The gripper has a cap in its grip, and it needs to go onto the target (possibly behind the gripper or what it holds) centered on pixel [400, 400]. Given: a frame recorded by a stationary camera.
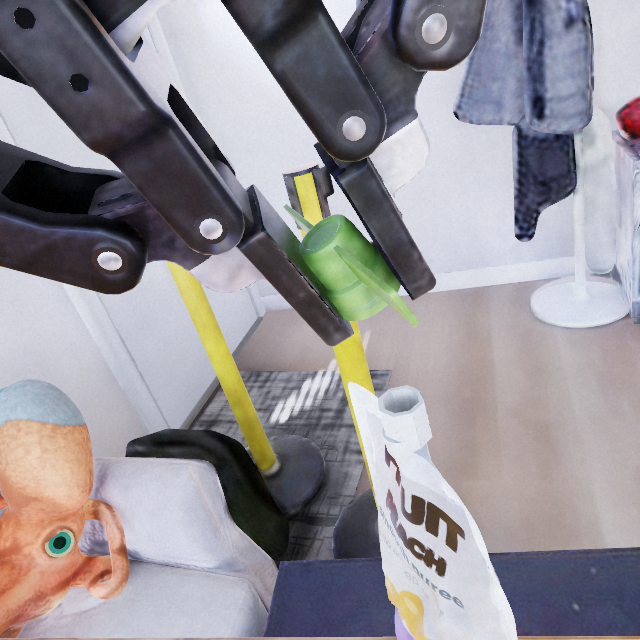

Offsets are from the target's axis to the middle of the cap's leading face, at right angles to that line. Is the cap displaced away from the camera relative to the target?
Yes

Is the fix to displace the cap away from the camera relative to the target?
No

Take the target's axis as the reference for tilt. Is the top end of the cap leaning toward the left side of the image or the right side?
Left side

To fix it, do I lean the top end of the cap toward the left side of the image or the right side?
Right side

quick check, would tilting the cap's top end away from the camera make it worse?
no

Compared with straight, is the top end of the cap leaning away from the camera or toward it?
Toward

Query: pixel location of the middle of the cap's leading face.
(370, 292)

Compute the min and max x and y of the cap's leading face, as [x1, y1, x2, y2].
[339, 263, 403, 322]

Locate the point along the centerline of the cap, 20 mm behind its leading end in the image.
(320, 234)

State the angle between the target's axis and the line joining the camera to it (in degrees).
52 degrees

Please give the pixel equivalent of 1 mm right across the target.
3.9

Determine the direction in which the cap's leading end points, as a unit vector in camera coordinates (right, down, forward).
[0.60, 0.61, 0.52]

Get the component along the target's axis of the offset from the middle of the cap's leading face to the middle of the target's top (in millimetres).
30 mm

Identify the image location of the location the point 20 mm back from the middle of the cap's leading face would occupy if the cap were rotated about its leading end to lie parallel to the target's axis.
(350, 213)

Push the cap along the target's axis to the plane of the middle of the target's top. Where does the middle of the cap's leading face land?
(395, 391)
